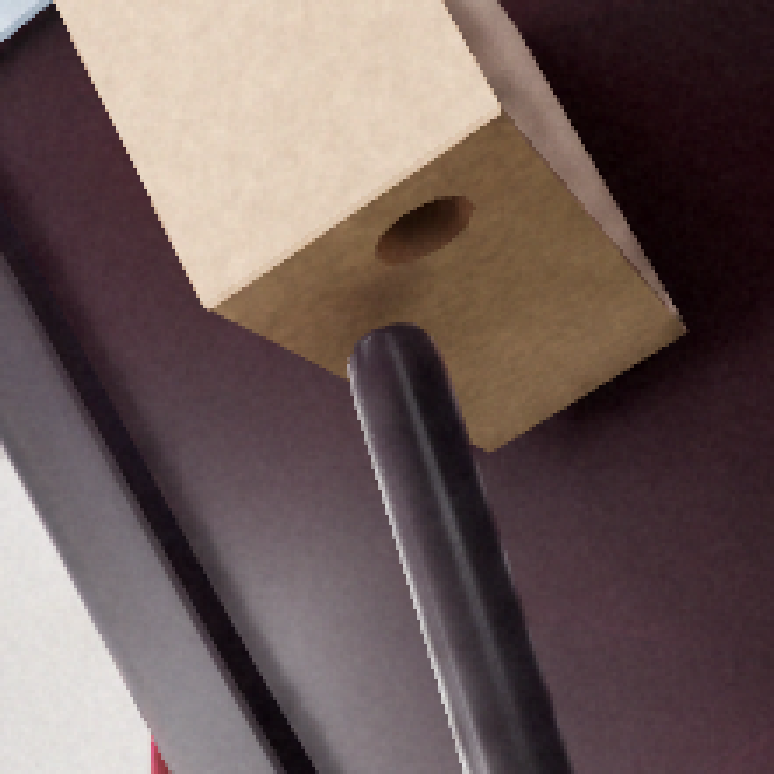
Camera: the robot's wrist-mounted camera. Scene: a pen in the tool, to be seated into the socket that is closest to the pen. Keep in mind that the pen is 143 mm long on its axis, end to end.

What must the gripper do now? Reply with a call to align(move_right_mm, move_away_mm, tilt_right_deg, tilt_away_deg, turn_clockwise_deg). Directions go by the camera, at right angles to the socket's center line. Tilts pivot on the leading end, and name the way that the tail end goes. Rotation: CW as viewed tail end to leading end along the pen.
align(7.6, -5.5, 9, 4, 0)
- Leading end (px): (388, 342)
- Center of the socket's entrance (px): (424, 231)
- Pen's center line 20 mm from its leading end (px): (448, 540)
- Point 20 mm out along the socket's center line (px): (526, 421)
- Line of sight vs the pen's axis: 65 degrees
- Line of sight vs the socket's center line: 65 degrees
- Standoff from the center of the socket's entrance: 5 mm
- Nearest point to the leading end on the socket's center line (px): (451, 280)
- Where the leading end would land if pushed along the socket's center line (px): (363, 293)
